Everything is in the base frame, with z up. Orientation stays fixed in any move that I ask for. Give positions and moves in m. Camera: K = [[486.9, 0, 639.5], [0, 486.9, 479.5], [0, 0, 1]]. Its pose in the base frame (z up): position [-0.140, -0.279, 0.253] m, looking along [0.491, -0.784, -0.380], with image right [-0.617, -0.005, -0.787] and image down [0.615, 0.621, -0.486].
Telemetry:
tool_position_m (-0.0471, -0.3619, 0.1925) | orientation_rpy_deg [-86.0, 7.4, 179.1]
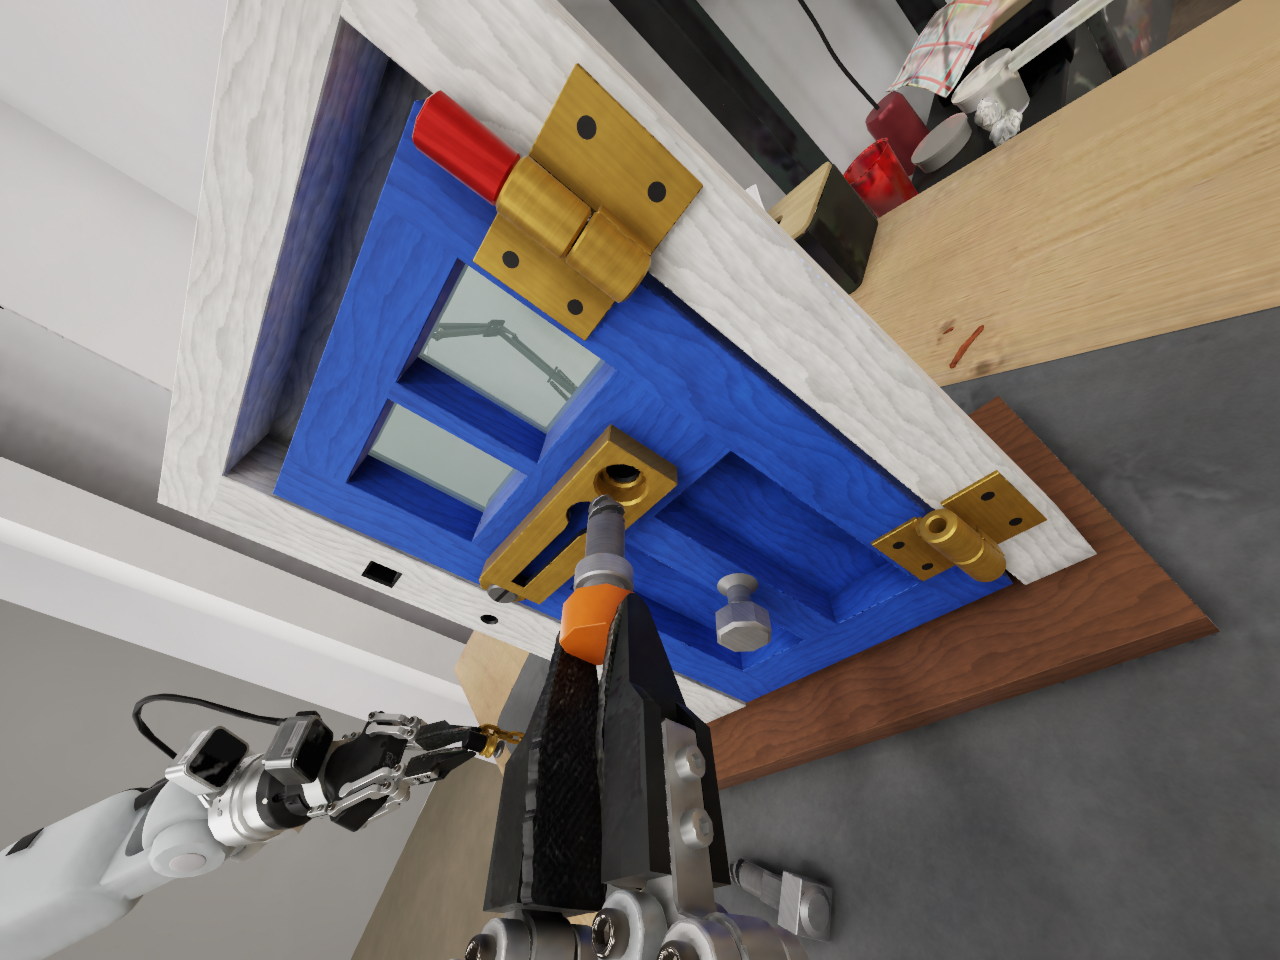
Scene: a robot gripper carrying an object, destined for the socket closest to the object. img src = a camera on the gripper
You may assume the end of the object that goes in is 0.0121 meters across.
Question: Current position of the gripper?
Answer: (-0.0471, -0.3619, 0.1925)

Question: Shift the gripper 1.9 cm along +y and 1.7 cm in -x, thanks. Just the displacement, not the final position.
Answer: (-0.0170, 0.0190, 0.0000)

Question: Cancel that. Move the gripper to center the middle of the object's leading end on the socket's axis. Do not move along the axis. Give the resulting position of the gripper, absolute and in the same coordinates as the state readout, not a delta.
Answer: (-0.0492, -0.3618, 0.1887)
